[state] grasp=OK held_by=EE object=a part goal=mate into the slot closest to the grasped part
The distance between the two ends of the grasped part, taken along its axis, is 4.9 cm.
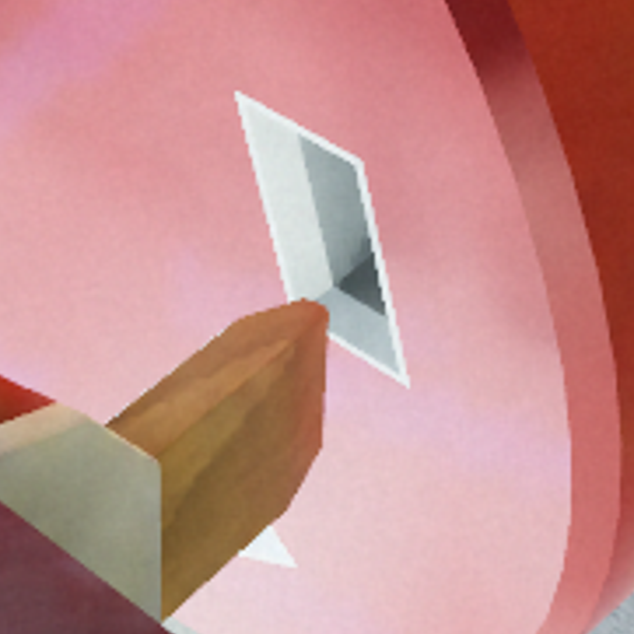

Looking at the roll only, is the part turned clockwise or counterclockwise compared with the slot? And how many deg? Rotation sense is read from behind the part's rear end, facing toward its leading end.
3° clockwise
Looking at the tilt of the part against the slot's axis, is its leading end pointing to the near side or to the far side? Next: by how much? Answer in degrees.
20° to the far side
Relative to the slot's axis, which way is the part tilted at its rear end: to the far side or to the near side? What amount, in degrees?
20° to the near side
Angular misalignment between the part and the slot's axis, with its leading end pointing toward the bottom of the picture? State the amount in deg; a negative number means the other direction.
0
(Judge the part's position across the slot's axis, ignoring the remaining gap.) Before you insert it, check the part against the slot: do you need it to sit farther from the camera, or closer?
Farther
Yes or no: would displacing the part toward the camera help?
No
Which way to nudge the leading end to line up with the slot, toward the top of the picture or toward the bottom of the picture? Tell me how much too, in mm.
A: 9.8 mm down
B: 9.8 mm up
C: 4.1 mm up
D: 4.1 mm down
C
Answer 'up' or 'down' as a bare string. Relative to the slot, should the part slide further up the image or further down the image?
up
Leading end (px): (314, 371)
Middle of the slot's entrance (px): (324, 242)
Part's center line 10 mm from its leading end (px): (174, 490)
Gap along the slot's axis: 6.2 mm
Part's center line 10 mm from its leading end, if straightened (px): (142, 515)
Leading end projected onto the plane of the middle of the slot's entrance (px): (416, 287)
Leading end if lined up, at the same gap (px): (225, 323)
